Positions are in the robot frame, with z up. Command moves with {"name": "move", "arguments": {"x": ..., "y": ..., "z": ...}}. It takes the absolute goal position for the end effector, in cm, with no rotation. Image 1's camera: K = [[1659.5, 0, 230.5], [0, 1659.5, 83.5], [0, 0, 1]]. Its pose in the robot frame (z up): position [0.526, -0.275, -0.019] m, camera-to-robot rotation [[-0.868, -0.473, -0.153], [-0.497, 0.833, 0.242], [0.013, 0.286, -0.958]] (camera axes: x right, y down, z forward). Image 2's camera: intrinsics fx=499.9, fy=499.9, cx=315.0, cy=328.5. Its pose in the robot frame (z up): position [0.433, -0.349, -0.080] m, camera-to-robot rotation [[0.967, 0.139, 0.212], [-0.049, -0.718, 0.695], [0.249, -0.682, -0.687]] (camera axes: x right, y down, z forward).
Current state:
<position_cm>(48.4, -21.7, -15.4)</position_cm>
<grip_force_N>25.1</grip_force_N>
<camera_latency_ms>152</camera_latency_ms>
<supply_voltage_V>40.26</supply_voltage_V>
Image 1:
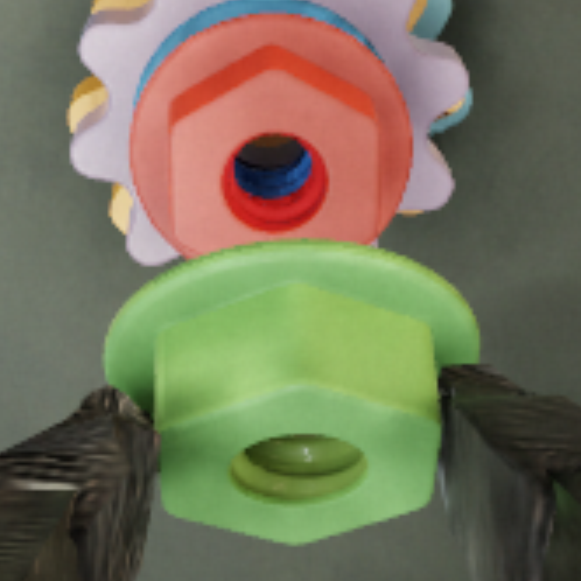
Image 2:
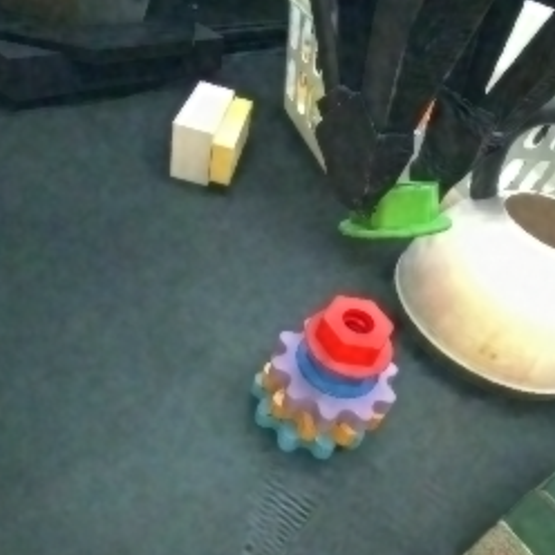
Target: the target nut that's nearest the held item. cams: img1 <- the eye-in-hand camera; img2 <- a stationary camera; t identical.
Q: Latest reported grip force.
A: 25.1 N

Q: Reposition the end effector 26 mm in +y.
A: {"name": "move", "arguments": {"x": 48.4, "y": -19.1, "z": -15.4}}

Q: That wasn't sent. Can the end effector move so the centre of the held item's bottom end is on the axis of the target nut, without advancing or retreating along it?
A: {"name": "move", "arguments": {"x": 48.5, "y": -21.9, "z": -15.4}}
